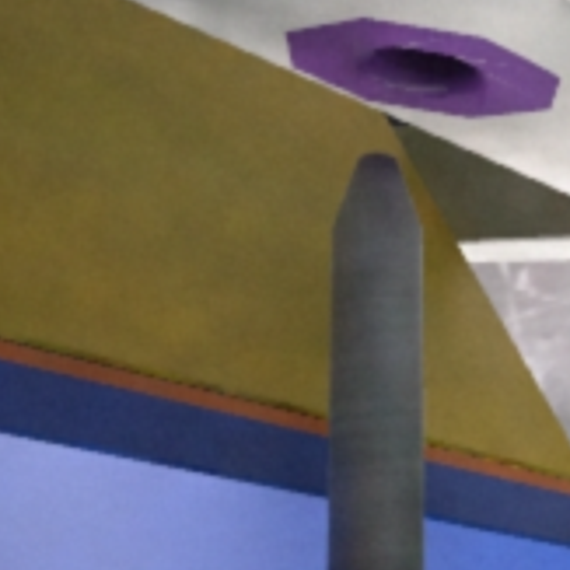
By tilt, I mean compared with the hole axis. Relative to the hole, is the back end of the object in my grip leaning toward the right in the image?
Yes
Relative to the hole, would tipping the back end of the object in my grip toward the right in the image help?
No
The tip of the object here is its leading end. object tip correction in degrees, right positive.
10
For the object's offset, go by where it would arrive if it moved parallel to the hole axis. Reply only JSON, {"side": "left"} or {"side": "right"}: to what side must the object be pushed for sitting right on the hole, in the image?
{"side": "right"}
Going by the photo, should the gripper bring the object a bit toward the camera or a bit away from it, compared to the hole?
A bit toward the camera, 8.2 mm.
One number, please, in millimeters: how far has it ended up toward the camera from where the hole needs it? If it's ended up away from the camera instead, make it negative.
-8.2 mm
